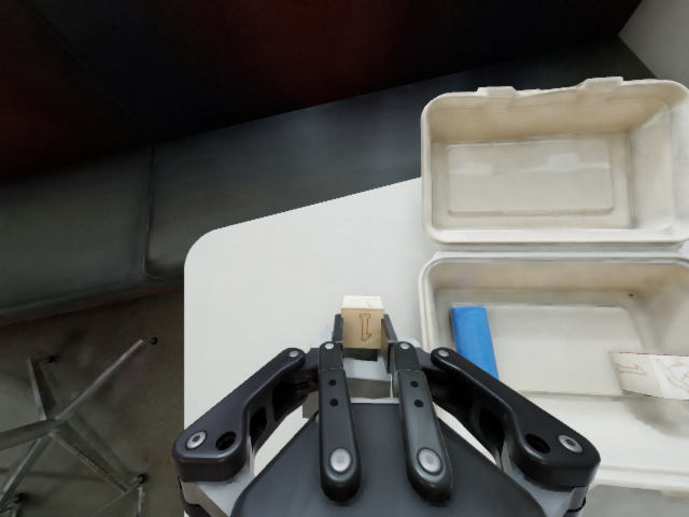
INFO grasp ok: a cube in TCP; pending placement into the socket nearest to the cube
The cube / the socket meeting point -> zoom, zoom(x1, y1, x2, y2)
zoom(310, 280, 420, 390)
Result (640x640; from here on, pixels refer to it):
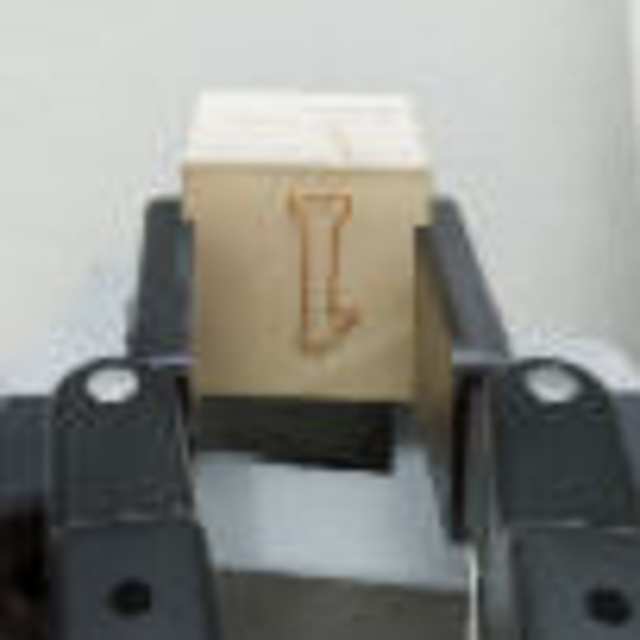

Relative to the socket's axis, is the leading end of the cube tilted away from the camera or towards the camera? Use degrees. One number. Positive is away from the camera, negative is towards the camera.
-0.9

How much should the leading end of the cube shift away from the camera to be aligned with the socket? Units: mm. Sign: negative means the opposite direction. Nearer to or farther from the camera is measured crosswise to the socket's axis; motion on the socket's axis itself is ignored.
-4.5

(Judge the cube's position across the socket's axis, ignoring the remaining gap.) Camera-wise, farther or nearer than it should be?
Farther

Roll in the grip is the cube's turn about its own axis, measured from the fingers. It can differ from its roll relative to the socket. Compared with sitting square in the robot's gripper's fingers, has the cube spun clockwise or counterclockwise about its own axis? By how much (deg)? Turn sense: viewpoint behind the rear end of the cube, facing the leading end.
clockwise, 3.4°
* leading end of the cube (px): (304, 341)
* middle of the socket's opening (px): (274, 395)
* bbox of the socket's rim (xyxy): [134, 331, 393, 475]
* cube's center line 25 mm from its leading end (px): (304, 159)
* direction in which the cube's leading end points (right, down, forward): [0.01, 0.99, 0.11]
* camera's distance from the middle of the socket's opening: 17.9 cm
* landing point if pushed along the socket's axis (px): (304, 378)
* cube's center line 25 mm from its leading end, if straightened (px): (304, 160)
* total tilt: 0.9°
